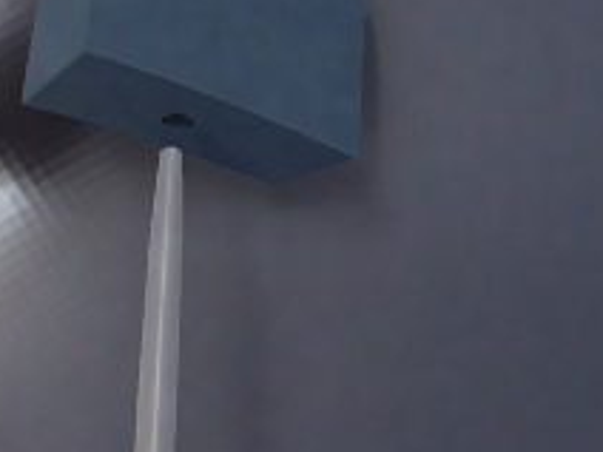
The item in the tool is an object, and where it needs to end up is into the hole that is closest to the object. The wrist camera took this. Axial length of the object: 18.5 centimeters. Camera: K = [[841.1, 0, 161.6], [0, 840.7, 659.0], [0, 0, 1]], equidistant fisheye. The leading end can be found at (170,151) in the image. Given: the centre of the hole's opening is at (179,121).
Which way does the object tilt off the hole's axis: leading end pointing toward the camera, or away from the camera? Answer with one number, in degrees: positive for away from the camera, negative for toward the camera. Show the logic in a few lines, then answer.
If it were straight, the object would be seen about 66° from end-on
It's seen about 66° from end-on
Its rear end leans 66 - 66 = 0°
=> 0

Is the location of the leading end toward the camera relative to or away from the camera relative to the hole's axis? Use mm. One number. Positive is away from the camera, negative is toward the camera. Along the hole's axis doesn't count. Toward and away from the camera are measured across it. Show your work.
Leading end at (170,151), hole at (179,121)
Gap along the axis ≈ 8.6 mm
Pushed straight in, it lands at (175,104)
Its miss has a component of 16.2 px toward the camera
Scale that way ≈ 2.62 px/mm
Offset = 16.2 / 2.62 = 6.2 mm
=> -6.2

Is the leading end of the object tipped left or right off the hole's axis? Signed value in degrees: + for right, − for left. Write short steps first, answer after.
Leading end at (170,151)
30 mm back along its center line: (160,330)
If it were straight, that would be at (152,330)
The difference has a component of 8.1 px right
At about 6.69 px/mm, that's 8.1 / 6.69 = 1.2 mm
Its rear end leans asin(1.2 / 30) = 2° that way, so its leading end points left
=> -2

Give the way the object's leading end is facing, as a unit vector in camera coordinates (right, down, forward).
[0.05, -0.98, -0.19]

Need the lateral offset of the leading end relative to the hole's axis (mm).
6.2 mm
